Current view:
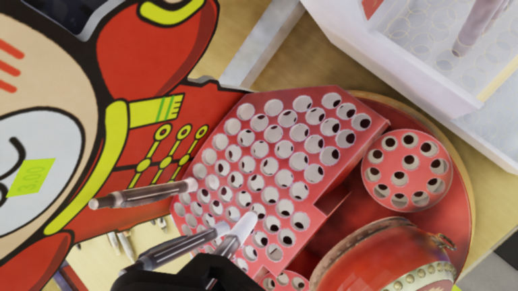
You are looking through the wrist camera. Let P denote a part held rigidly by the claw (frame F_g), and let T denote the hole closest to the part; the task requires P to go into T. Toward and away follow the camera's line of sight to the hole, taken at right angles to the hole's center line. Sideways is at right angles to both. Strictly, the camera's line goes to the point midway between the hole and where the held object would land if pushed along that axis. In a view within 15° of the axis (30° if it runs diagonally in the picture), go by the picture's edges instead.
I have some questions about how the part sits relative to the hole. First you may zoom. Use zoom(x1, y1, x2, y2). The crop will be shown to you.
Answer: zoom(200, 170, 300, 270)
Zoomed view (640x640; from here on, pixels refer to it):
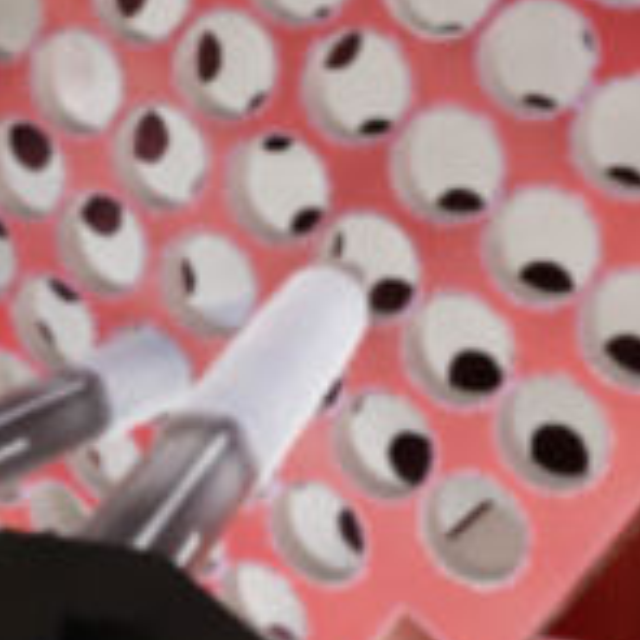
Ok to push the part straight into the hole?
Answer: No. Swing the part's back end 8 deg up in the image and 7 deg farther from the camera, pivoting on its leading end. Then slide it straight in.
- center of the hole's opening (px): (366, 267)
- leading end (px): (351, 273)
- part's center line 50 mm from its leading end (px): (228, 433)
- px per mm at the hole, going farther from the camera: 7.5
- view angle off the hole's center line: 27 deg
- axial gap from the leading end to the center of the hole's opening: 4 mm
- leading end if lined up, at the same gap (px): (351, 275)
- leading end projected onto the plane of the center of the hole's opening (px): (365, 265)
